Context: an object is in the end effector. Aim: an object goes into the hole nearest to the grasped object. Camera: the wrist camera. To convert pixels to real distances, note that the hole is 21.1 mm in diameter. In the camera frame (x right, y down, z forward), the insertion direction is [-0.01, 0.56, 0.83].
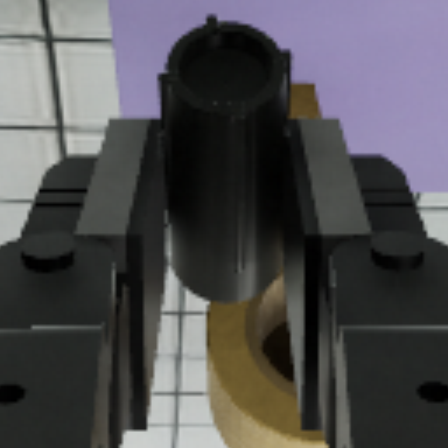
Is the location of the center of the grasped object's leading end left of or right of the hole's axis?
Left
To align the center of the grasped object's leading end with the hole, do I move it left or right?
Right
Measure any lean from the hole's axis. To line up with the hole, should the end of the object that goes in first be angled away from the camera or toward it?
away
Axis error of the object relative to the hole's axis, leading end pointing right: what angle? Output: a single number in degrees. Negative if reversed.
1
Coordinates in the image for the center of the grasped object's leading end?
(226, 252)
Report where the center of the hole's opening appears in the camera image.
(324, 325)
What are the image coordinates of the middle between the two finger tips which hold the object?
(224, 212)
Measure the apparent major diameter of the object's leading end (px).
114 px
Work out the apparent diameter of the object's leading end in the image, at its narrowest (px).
100 px
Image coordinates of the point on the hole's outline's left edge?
(257, 318)
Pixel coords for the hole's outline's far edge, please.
(328, 262)
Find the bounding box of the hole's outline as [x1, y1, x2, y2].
[256, 262, 392, 392]
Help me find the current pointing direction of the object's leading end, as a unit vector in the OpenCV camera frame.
[-0.01, 0.63, 0.78]
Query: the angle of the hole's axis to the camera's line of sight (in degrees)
22 degrees
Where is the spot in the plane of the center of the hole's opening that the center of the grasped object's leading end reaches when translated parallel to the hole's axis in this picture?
(226, 322)
